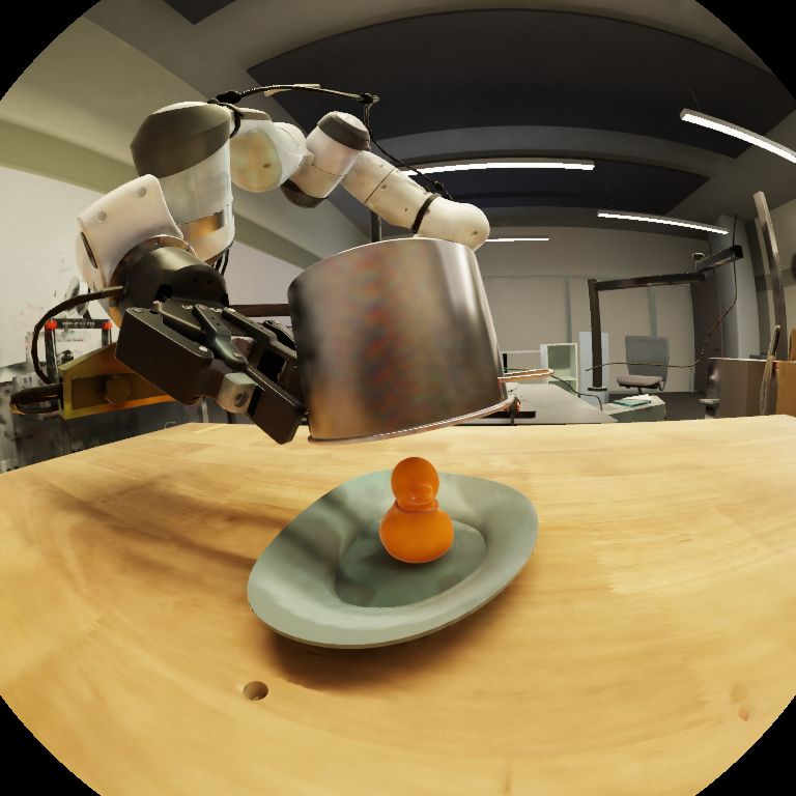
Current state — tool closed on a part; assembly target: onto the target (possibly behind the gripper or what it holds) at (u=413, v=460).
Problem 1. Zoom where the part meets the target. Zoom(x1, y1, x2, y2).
zoom(210, 210, 550, 550)
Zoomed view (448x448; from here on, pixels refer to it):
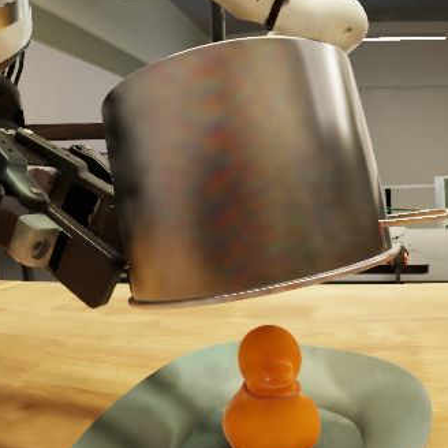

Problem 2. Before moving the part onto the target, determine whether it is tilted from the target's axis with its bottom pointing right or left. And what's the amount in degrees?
right, 9 degrees

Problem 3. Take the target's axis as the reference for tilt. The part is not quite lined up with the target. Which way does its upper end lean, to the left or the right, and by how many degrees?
To the left, 9°

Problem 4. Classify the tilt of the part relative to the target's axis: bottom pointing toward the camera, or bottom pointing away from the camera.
toward

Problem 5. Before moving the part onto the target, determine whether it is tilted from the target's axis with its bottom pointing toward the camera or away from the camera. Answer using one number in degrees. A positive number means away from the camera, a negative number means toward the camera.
-4

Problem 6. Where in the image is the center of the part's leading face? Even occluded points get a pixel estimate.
(263, 275)

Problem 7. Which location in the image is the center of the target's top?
(267, 328)

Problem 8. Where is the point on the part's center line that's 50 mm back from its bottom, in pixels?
(235, 137)

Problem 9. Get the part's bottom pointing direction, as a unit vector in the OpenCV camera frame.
[0.20, 0.98, 0.04]

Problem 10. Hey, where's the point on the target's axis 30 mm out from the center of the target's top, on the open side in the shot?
(264, 246)

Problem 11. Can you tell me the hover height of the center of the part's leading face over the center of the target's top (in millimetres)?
20 mm

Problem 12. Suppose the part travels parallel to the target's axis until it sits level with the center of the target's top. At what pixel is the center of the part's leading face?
(266, 329)

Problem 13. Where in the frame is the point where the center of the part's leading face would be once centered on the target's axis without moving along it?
(265, 275)
